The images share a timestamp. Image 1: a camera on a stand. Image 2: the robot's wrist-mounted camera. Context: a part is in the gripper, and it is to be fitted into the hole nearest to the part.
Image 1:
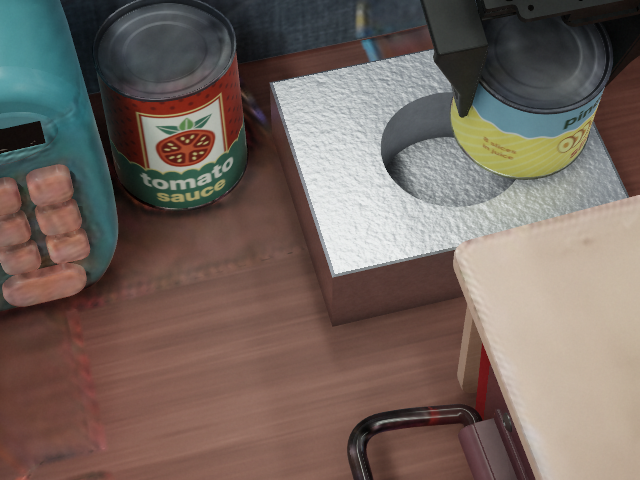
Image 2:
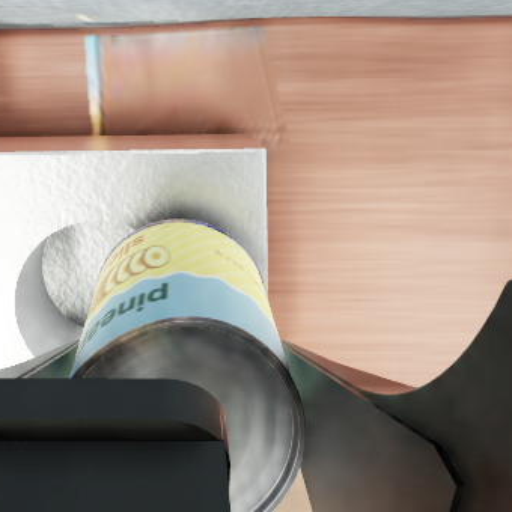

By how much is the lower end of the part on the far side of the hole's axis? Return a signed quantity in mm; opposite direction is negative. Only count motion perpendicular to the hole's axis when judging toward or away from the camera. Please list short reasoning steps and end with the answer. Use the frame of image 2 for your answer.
Image 2: leading end at (179, 298), hole at (96, 303)
Image 1: leading end at (519, 118), hole at (452, 148)
Let g be the gap along the axis, d the offset away from image 2's camera, and s the offset to the right in image 2
s ≈ 31.4 mm
In image 2 it looks -11.7 mm out along the axis: 0.5 g + 0.85 d - 0.14 s = -11.7
In image 1 it looks 16.2 mm out along the axis: 0.62 g - 0.78 d + 0.13 s = 16.2
Solving: g = 5.0 mm, d = -11.5 mm
So: -11.5

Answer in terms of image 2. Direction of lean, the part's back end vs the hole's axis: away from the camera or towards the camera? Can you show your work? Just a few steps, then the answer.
If it were straight, the part would be seen about 28° from end-on
It's seen about 35° from end-on
Its back end leans 35 - 28 = 7° away from the camera, so its leading end points towards the camera
So: away

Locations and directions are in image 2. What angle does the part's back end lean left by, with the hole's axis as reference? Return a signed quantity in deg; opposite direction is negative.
-2

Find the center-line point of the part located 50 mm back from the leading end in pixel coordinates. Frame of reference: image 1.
(536, 56)

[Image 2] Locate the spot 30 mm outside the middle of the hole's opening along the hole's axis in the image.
(77, 352)

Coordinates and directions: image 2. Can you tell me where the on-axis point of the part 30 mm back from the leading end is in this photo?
(179, 361)

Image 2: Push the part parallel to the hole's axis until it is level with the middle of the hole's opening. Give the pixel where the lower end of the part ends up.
(179, 292)

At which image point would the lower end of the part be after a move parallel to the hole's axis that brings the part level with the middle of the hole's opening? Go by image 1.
(518, 125)
